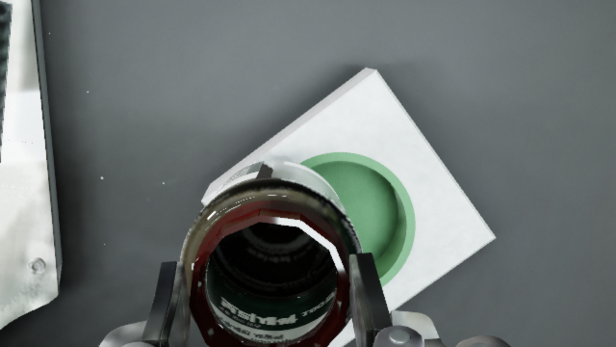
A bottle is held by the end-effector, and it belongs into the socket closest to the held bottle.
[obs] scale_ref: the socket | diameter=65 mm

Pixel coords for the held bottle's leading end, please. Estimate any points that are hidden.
(277, 226)

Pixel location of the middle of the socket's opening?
(339, 228)

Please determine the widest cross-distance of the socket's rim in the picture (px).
136 px

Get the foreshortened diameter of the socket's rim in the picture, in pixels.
130 px

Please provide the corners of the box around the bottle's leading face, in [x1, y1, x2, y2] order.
[212, 162, 341, 289]

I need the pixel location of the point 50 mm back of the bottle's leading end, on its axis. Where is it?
(274, 249)

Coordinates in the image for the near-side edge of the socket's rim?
(329, 161)

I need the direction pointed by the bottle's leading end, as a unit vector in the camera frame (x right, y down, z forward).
[-0.03, -0.10, 0.99]

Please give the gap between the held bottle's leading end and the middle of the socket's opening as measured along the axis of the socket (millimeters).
6 mm

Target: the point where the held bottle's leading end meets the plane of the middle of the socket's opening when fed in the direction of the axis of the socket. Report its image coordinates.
(277, 223)

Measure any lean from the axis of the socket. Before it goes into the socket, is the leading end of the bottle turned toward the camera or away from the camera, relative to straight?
away

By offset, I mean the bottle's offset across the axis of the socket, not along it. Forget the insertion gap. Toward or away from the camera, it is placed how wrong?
Too much toward the camera

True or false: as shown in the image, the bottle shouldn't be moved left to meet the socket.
True
